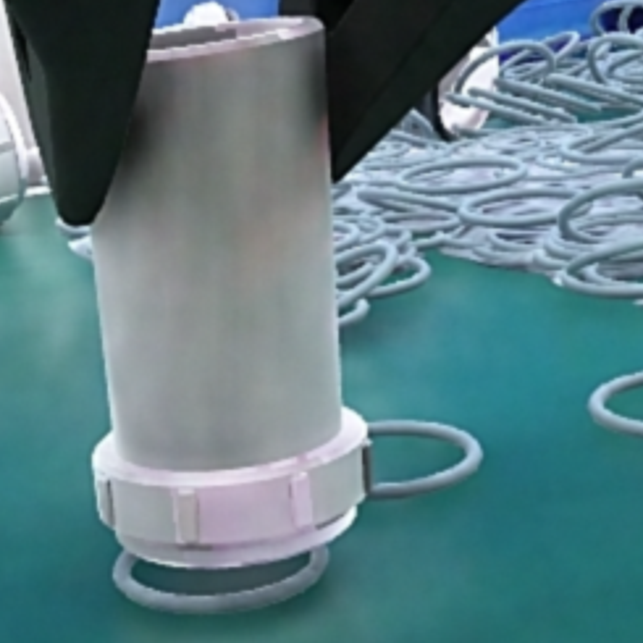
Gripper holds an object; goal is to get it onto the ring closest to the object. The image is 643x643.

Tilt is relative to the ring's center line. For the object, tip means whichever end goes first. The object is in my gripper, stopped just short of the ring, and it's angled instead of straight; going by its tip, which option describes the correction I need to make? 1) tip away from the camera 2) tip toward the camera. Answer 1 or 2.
1

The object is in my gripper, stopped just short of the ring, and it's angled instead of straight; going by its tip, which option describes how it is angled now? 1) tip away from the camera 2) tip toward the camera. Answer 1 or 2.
2

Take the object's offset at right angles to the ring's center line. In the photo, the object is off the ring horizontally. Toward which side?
The right side

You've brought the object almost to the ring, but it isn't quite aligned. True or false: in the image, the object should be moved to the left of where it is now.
True
